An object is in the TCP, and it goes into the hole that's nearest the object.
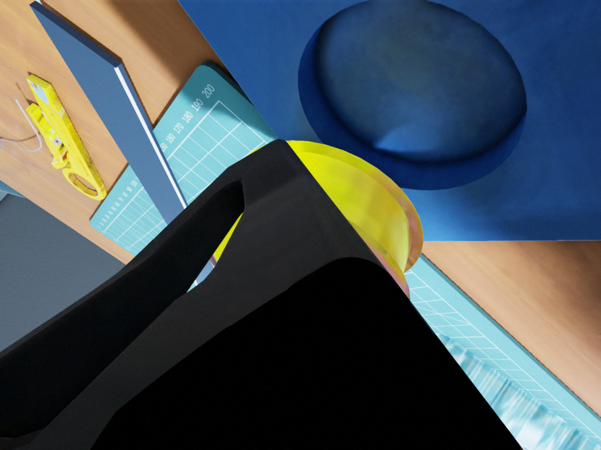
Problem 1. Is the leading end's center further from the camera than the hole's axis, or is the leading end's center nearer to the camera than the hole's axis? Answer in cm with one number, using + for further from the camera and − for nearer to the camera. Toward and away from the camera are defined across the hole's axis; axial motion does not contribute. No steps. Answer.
2.24
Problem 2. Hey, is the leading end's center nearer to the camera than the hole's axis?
no
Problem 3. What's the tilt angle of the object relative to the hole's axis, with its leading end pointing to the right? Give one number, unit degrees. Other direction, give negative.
-1
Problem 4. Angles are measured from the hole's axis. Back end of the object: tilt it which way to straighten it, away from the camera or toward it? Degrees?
Away from the camera, 5°
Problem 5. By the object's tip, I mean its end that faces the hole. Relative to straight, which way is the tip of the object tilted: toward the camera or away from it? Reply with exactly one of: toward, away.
away
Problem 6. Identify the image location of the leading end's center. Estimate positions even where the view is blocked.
x=323, y=221
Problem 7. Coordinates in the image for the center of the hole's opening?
x=400, y=111
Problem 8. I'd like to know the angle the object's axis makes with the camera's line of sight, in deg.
53
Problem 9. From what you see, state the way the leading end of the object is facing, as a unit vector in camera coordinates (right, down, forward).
[0.38, -0.72, 0.57]
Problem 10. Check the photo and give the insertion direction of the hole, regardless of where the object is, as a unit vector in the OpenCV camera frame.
[0.41, -0.76, 0.50]
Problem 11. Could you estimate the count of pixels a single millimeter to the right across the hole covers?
4.5
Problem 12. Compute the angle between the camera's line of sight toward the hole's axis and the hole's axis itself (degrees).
42
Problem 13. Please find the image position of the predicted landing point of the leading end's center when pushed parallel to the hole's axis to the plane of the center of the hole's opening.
x=353, y=161
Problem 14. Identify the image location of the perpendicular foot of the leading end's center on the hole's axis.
x=369, y=178
